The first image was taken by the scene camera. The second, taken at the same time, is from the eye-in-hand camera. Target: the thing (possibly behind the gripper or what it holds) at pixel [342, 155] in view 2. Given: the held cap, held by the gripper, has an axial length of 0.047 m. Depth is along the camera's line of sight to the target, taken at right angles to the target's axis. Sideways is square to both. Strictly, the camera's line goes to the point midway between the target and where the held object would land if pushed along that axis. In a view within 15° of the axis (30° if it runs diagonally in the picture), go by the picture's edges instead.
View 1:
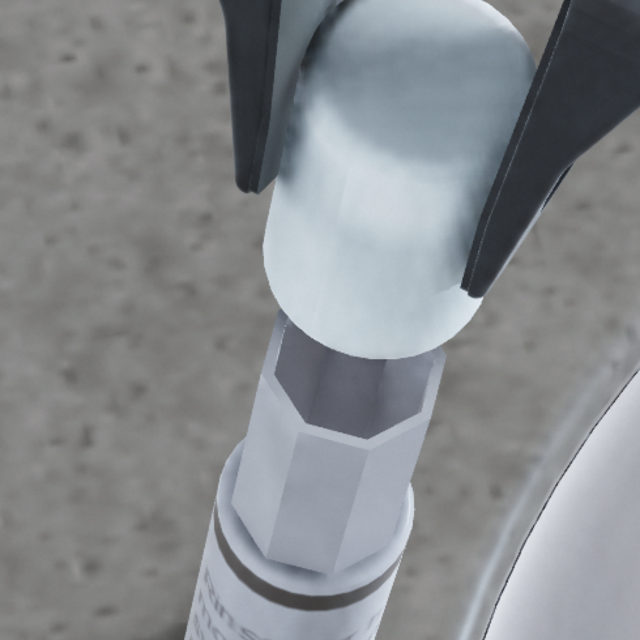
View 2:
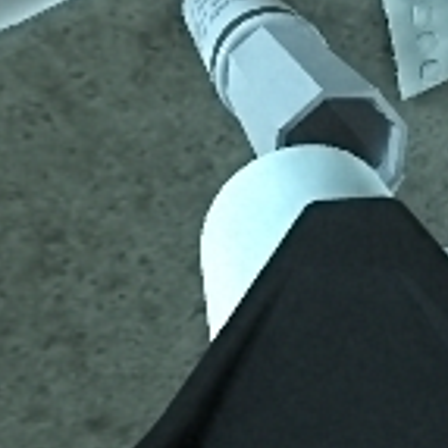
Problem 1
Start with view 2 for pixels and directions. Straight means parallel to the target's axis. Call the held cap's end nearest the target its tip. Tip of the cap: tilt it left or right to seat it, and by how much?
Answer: Left by 4°
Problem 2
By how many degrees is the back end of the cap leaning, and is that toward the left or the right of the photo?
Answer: 4°, toward the left.
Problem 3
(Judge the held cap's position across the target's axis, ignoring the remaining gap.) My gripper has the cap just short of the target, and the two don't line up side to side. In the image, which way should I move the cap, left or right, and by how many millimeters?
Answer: Right, 12.1 mm
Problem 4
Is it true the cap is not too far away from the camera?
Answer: No
